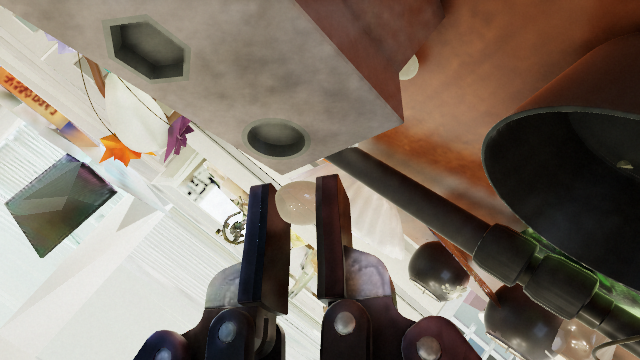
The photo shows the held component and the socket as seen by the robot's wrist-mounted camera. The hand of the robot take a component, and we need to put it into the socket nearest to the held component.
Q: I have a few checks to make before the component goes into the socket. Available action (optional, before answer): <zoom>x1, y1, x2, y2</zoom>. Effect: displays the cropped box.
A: <zoom>190, 90, 400, 300</zoom>
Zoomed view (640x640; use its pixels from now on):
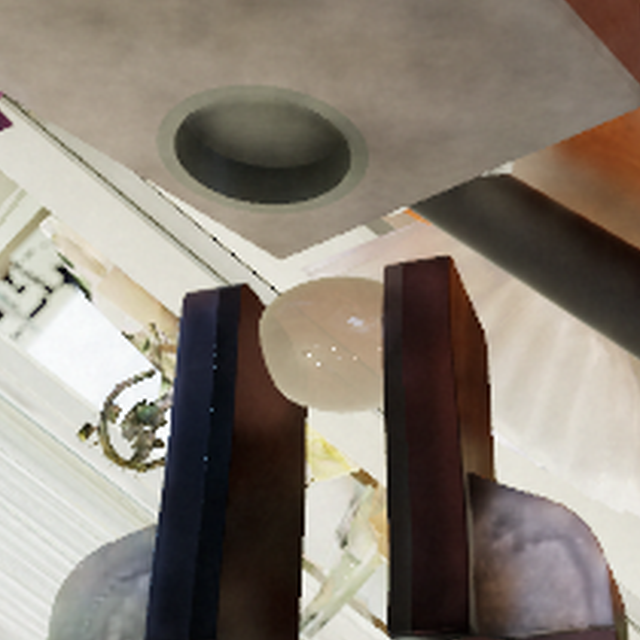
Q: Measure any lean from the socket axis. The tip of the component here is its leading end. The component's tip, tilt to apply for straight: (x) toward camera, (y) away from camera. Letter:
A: x
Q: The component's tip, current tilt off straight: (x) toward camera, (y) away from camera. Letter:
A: y
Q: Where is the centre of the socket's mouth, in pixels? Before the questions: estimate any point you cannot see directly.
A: (263, 154)
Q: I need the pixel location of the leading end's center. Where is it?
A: (345, 314)
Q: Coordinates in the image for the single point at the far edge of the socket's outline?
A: (261, 204)
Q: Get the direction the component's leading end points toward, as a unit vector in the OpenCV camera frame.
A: [0.01, -0.79, 0.61]
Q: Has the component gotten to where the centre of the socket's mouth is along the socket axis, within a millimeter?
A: no
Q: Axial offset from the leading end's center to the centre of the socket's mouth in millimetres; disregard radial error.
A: 21 mm
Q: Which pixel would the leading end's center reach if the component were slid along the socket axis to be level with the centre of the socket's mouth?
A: (356, 167)
